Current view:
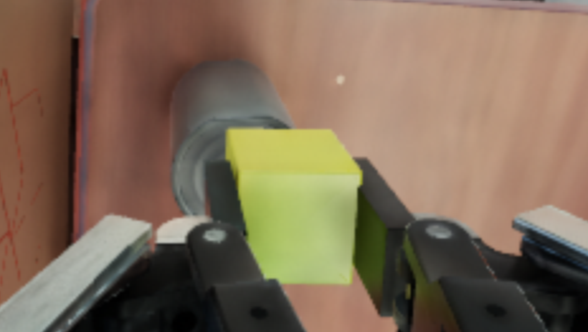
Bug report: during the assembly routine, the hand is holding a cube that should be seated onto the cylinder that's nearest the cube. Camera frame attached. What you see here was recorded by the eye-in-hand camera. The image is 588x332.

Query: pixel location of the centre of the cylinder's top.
[241, 177]
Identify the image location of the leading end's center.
[275, 178]
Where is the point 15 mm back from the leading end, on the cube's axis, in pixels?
[285, 203]
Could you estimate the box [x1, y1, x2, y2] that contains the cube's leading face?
[222, 127, 331, 227]
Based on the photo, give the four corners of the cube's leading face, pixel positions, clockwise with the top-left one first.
[226, 127], [331, 128], [323, 227], [222, 226]
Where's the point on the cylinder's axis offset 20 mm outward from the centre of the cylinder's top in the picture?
[249, 210]
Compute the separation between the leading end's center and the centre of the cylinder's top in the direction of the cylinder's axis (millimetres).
13.6
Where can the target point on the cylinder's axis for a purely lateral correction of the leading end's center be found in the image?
[246, 199]
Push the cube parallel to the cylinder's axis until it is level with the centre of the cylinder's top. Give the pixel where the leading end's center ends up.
[268, 158]
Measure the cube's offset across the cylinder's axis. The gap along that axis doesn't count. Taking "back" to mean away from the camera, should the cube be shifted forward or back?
back
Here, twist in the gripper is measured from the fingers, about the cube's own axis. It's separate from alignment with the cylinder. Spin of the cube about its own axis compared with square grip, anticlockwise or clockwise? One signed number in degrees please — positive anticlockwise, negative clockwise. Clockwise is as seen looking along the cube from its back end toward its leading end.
-2
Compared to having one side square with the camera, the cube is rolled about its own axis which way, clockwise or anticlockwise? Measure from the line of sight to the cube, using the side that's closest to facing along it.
clockwise
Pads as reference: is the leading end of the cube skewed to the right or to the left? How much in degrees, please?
1° left
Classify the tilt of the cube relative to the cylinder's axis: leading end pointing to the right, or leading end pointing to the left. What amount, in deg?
1° left
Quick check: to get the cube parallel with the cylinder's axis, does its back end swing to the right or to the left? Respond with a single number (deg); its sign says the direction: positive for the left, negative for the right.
1
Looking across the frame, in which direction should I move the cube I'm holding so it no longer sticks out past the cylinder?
To the left.
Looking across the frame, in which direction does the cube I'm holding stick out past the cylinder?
To the right.
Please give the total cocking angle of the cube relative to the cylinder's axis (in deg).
2
